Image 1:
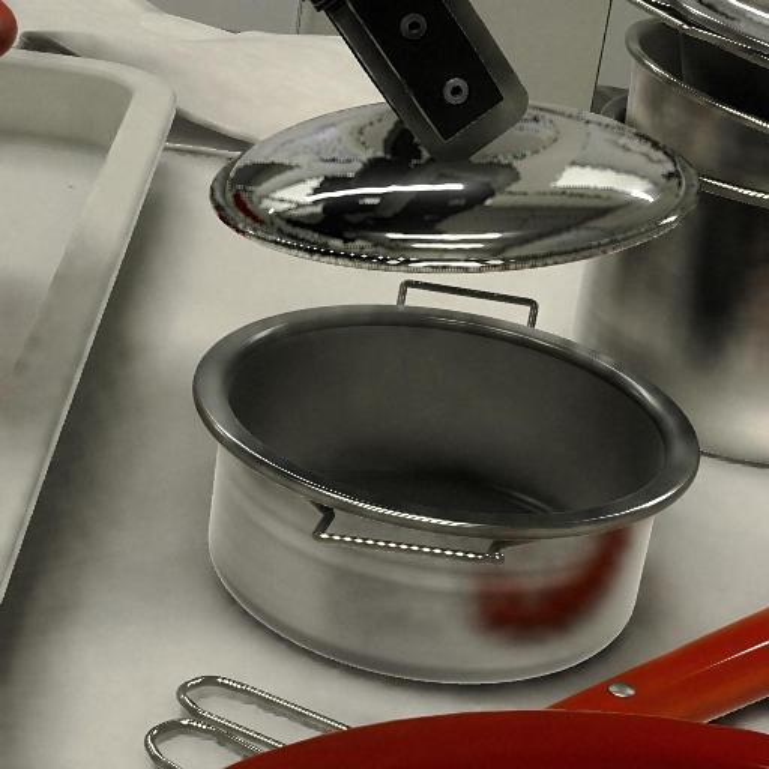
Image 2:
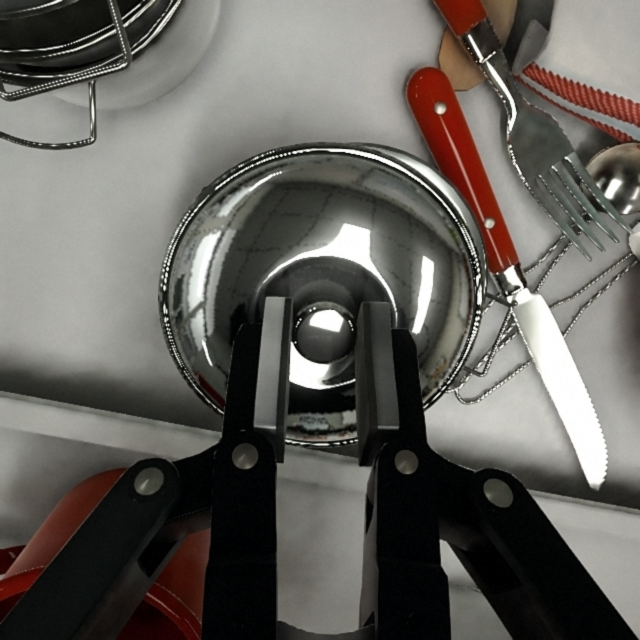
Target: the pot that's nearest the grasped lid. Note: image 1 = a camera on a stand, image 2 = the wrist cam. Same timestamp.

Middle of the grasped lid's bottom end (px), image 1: (454, 190)
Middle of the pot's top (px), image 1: (448, 402)
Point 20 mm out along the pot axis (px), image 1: (464, 308)
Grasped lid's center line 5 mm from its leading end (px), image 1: (453, 165)
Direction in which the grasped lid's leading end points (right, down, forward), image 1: [0.03, 0.91, 0.41]
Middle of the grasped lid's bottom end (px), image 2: (322, 310)
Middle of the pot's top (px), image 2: (355, 285)
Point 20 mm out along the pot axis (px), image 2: (363, 295)
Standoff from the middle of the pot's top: 38.5 mm
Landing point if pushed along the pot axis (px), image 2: (314, 287)
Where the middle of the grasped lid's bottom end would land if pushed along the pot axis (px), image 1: (425, 369)

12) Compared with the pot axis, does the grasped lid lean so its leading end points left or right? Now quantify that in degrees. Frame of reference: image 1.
Right, 9 degrees

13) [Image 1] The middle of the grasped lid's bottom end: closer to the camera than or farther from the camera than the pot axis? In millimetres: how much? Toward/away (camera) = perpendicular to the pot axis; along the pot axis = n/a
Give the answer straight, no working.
Farther, 14.1 mm

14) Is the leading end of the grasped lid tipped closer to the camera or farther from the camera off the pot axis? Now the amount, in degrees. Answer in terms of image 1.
Farther, 1 degree

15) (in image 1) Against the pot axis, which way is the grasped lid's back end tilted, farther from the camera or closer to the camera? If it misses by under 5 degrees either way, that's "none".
none
